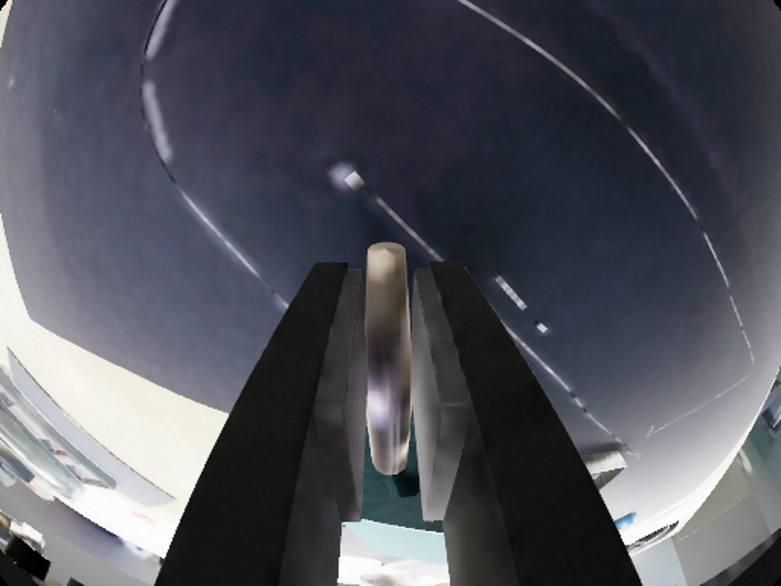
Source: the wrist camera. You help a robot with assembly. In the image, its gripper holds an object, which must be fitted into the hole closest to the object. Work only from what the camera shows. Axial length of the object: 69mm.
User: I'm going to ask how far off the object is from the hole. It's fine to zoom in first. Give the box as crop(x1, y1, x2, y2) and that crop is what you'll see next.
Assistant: crop(280, 380, 460, 560)
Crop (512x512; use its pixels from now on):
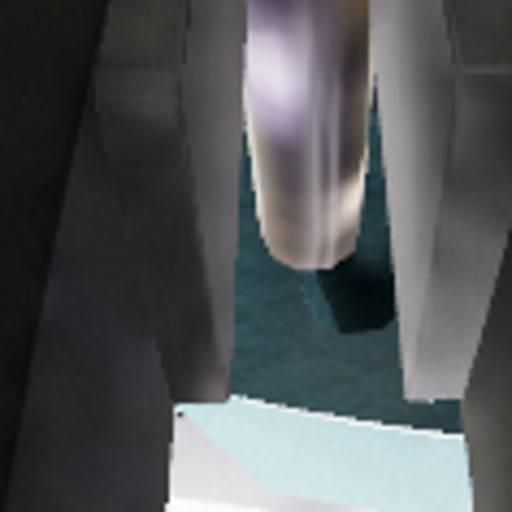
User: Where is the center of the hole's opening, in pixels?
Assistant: (358, 282)
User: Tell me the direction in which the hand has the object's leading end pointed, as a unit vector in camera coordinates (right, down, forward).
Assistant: [0.01, 0.85, 0.53]
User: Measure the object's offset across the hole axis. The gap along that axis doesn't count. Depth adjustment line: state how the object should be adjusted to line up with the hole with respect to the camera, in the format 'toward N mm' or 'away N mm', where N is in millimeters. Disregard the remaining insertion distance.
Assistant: toward 3 mm
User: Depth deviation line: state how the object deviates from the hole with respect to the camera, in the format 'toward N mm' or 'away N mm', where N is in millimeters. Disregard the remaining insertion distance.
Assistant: away 3 mm
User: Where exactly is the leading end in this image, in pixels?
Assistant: (310, 229)
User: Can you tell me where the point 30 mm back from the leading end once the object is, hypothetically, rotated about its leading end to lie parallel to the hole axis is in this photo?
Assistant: (250, 67)
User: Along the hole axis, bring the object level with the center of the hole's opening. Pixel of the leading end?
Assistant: (326, 271)
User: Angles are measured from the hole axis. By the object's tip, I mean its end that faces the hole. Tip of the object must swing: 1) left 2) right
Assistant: 2
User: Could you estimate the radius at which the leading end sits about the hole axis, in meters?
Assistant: 0.004 m
